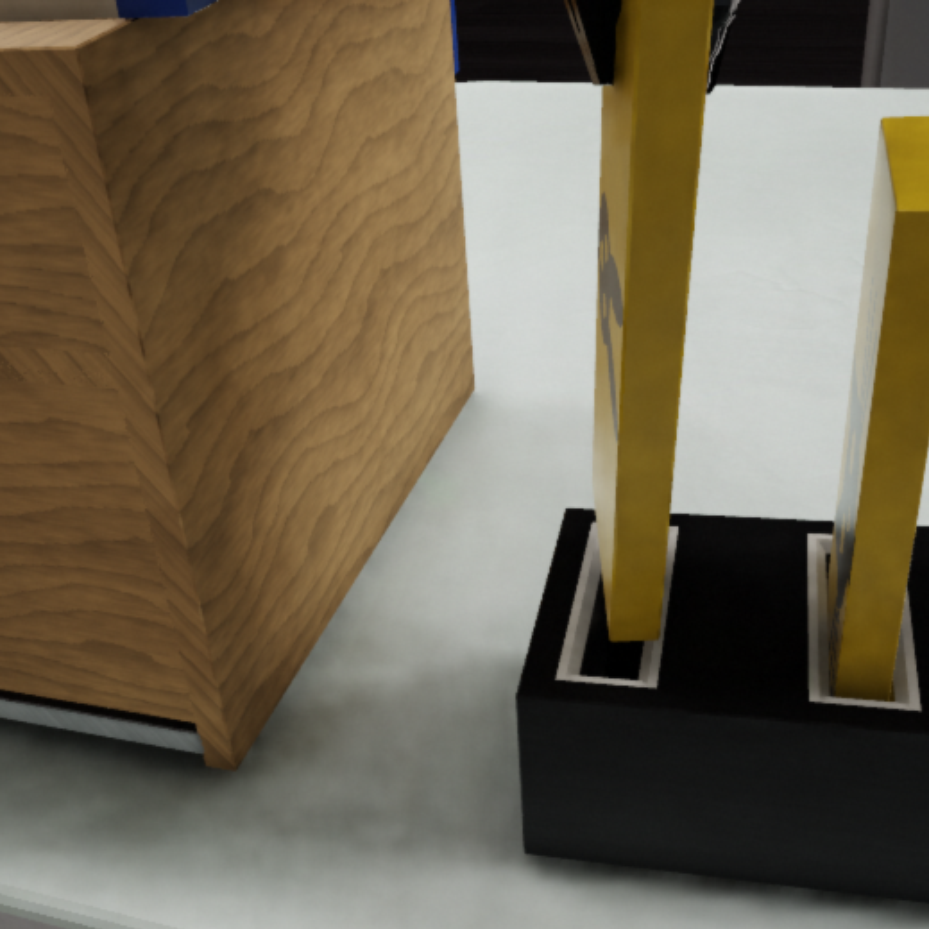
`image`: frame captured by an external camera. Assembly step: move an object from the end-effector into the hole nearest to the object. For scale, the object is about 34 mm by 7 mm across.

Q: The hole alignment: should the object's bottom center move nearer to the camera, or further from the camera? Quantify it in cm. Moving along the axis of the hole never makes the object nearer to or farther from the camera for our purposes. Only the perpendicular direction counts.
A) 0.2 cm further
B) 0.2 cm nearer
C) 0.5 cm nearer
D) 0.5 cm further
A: B
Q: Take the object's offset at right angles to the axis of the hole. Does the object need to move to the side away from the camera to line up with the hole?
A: No
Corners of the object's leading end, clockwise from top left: (591, 481), (636, 479), (659, 641), (609, 643)
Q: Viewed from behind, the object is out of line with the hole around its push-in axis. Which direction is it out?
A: Counterclockwise
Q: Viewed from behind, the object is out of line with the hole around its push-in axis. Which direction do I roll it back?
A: Clockwise
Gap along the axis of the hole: 0.6 cm
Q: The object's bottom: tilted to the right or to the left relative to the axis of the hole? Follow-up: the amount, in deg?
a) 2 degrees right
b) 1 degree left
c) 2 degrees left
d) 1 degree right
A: c
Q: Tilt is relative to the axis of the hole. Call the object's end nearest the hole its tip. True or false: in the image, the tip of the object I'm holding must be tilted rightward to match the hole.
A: True
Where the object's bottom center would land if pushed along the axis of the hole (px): (623, 589)
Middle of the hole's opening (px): (621, 597)
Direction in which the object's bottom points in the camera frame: [0.10, 0.69, 0.72]
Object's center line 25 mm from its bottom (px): (630, 429)
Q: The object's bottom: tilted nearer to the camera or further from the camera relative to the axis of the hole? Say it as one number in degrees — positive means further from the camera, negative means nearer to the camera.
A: +11
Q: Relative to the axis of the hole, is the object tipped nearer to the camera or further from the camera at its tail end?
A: Nearer
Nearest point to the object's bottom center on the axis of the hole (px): (621, 564)
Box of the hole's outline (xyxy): [569, 528, 666, 678]
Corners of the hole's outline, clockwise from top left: (601, 528), (666, 531), (645, 678), (569, 672)
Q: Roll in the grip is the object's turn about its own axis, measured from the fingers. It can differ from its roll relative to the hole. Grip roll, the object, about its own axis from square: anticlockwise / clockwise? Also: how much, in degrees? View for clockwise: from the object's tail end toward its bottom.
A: 0 degrees
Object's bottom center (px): (623, 556)
